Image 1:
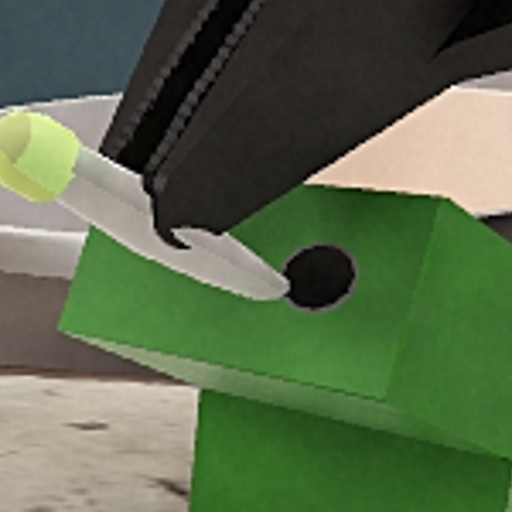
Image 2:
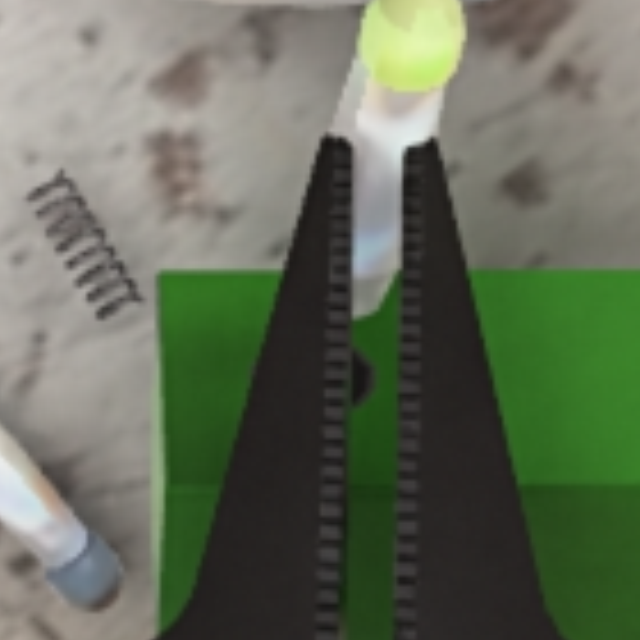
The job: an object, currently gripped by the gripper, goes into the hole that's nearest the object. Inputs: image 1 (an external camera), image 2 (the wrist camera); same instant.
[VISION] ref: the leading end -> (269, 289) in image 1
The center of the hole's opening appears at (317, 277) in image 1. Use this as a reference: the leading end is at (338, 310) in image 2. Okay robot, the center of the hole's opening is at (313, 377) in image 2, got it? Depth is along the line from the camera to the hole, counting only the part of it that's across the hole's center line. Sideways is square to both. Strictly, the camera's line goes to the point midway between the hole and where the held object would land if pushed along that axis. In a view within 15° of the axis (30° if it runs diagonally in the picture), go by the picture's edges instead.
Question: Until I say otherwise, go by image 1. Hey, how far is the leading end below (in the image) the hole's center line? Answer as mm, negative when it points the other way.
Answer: +2.9

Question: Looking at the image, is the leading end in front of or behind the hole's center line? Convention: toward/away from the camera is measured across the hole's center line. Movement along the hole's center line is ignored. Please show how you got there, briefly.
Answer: Image 1: leading end at (269, 289), hole at (317, 277)
Image 2: leading end at (338, 310), hole at (313, 377)
Let g be the gap along the axis, d the offset away from image 1's camera, and s the offset downward in image 1
s ≈ 2.9 mm
In image 1 it looks 3.0 mm out along the axis: 0.63 g + 0.78 d - 0.02 s = 3.0
In image 2 it looks 1.1 mm across the axis (right is positive): 1.0 d + 0.1 s = 1.1
Solving: g = 3.9 mm, d = 0.8 mm
So: behind

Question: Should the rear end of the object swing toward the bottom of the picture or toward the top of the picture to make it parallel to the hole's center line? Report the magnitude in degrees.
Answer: down, 2 deg

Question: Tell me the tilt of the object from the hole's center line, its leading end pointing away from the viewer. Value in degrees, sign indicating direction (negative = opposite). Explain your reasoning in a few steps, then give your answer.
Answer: Leading end at (269, 289)
20 mm back along its center line: (101, 192)
If it were straight, that would be at (109, 206)
The difference has a component of 15.3 px away from the viewer
At about 9.22 px/mm, that's 15.3 / 9.22 = 1.7 mm
Its rear end leans asin(1.7 / 20) = 5° that way, so its leading end points toward the viewer
So: -5
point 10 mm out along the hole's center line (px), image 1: (248, 238)
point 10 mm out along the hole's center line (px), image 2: (324, 279)
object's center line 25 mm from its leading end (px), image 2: (403, 53)
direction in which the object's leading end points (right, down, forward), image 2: [-0.09, 0.72, 0.69]
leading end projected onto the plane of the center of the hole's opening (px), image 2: (333, 346)
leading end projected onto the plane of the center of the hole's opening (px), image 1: (294, 303)

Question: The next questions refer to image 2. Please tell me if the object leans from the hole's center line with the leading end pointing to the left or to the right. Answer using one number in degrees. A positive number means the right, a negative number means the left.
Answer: -5

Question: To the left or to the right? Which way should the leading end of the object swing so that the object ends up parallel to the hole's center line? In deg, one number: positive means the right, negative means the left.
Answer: +5
